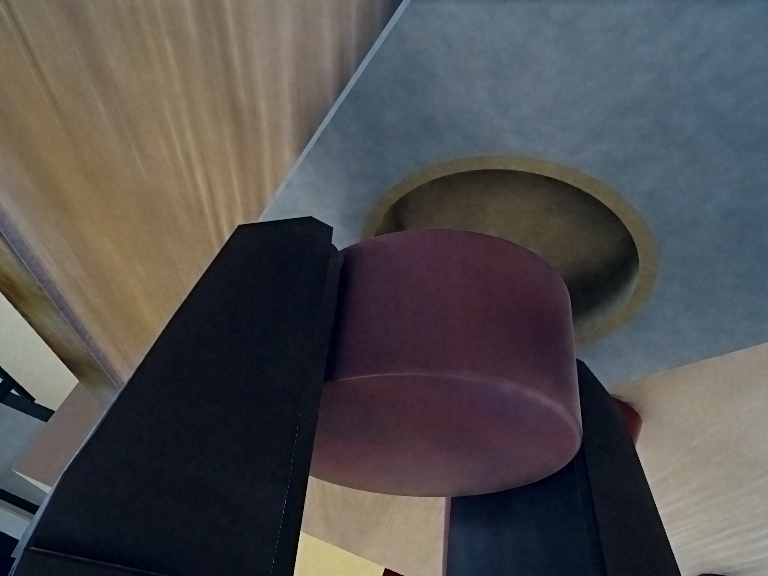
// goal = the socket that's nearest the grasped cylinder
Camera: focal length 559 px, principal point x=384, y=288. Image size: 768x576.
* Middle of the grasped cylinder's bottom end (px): x=421, y=323
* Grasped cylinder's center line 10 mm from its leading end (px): x=414, y=391
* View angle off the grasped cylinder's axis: 57.3°
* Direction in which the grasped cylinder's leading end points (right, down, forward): [0.12, -0.80, 0.59]
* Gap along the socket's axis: 13.1 mm
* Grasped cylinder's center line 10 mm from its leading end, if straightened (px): x=395, y=386
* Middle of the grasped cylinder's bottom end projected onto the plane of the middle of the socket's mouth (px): x=449, y=253
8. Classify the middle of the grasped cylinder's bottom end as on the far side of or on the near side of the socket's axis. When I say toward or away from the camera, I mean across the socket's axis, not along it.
Near side
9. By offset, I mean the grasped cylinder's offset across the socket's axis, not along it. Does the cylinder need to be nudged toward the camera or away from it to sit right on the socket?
Away from it
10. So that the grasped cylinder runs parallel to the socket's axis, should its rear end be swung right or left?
Left
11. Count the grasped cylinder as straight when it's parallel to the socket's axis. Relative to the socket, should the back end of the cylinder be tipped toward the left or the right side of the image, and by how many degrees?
Toward the left side, 13.7 degrees
